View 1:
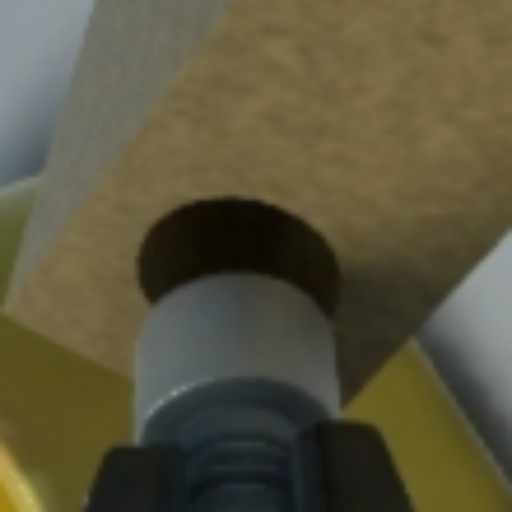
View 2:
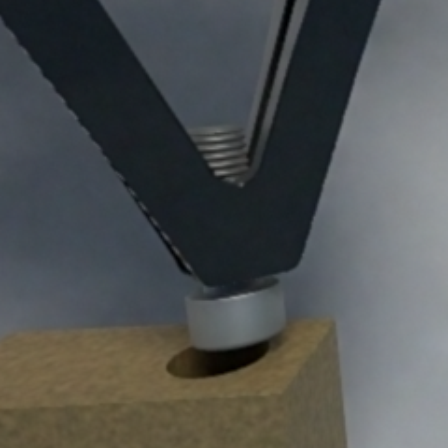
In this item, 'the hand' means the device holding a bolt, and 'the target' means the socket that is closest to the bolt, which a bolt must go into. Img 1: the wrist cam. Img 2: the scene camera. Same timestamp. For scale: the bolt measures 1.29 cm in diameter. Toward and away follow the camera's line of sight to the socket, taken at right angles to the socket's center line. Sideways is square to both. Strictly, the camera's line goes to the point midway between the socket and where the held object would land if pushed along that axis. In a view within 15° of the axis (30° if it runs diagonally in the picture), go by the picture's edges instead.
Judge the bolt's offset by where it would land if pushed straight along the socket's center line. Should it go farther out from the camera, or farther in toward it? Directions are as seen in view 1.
Farther in toward the camera, 3 mm.

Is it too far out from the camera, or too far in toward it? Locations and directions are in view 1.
Too far out from the camera, 3 mm.

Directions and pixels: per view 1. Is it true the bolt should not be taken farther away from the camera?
Yes

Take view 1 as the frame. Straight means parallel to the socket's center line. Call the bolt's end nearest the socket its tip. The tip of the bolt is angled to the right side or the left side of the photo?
It is angled to the left side.

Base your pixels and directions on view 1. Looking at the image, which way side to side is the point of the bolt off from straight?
Left
